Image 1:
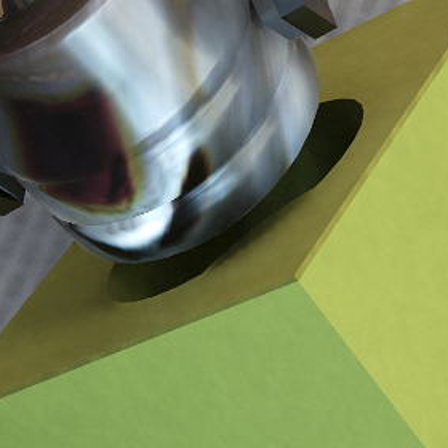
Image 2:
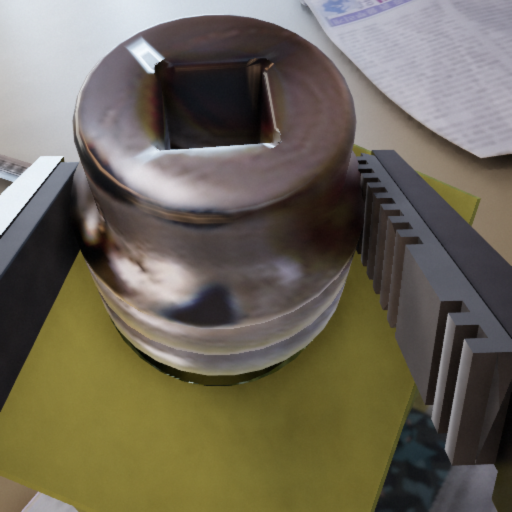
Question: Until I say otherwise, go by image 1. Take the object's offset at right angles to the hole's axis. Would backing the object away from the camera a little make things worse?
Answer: Yes
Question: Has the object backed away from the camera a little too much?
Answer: Yes
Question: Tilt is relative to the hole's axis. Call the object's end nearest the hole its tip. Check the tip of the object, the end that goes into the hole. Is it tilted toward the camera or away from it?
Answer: Away from it
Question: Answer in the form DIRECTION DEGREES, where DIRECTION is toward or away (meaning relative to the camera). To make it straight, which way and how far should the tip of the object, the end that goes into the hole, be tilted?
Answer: toward 20
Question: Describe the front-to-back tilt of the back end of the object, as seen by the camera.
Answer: Leaning toward the camera
